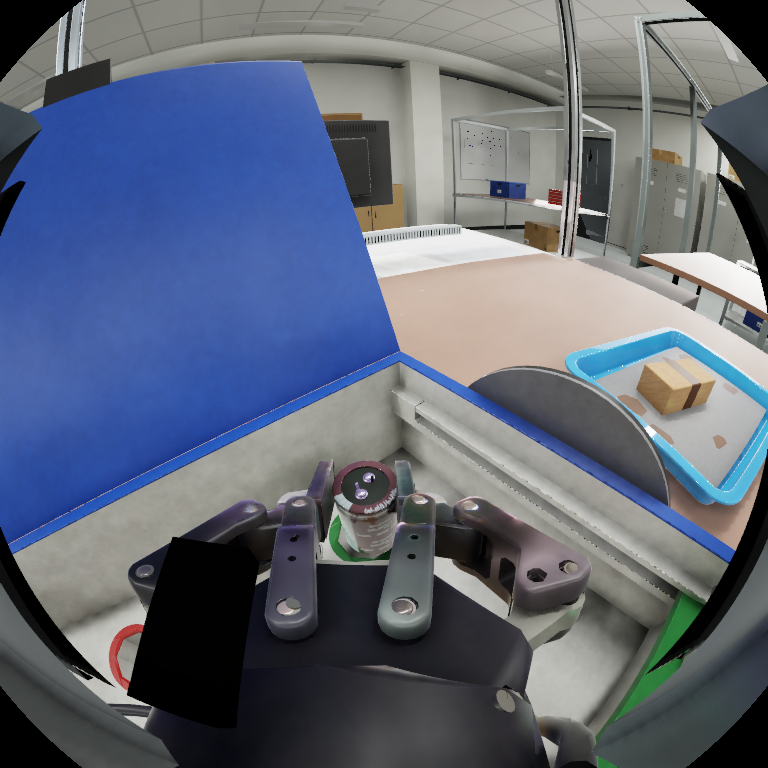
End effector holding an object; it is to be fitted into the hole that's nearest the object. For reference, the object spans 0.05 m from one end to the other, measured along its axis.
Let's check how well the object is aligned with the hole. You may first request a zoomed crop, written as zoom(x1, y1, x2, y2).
zoom(290, 450, 460, 620)
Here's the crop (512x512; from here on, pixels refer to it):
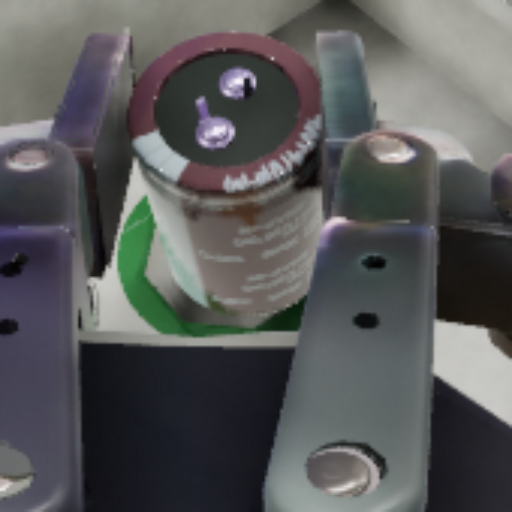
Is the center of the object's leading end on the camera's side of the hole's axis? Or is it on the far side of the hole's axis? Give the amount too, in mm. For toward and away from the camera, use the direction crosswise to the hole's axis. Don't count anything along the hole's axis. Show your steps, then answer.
Bottom at (248, 246), hole at (229, 249)
Gap along the axis ≈ 6.4 mm
Pushed straight in, it lands at (251, 262)
Its miss has a component of 16.3 px towards the camera
Scale that way ≈ 4.4 px/mm
Offset = 16.3 / 4.4 = 3.7 mm
Answer: 3.7 mm to the camera's side
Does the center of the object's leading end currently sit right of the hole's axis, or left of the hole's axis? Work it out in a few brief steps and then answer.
Bottom at (248, 246), hole at (229, 249)
Gap along the axis ≈ 6.4 mm
Pushed straight in, it lands at (251, 262)
Its miss has a component of 19.4 px right
Scale that way ≈ 5.23 px/mm
Offset = 19.4 / 5.23 = 3.7 mm
Answer: Right
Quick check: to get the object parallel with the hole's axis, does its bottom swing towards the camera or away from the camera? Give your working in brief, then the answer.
If it were straight, the object would be seen about 30° from end-on
It's seen about 28° from end-on
Its rear end leans 30 - 28 = 2° towards the camera, so its bottom points away from the camera
Answer: Towards
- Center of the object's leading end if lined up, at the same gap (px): (226, 233)
